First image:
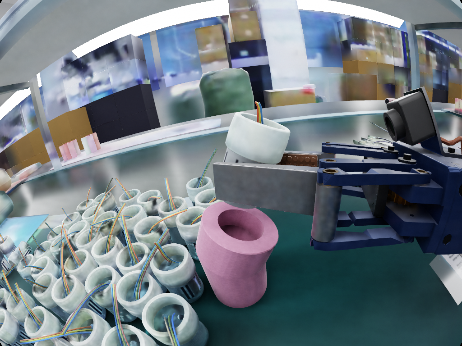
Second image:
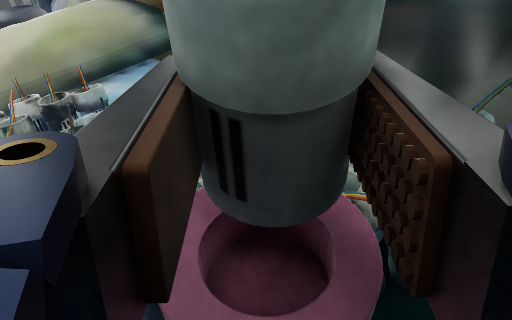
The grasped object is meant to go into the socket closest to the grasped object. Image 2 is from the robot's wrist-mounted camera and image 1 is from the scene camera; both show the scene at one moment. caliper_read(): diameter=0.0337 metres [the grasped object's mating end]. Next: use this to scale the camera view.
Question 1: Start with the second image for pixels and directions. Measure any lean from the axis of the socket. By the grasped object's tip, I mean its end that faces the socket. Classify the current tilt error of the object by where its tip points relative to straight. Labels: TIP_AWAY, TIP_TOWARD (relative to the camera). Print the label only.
TIP_AWAY
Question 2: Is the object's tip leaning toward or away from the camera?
It's leaning away from the camera.
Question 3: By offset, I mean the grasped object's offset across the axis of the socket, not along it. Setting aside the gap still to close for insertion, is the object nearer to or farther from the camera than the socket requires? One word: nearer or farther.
farther
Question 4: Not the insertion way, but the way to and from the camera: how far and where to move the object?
9.8 mm closer to the camera
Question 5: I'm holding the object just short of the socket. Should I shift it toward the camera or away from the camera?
I should shift it toward the camera.
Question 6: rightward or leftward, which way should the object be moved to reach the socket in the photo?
leftward
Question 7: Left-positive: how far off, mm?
-2.0 mm
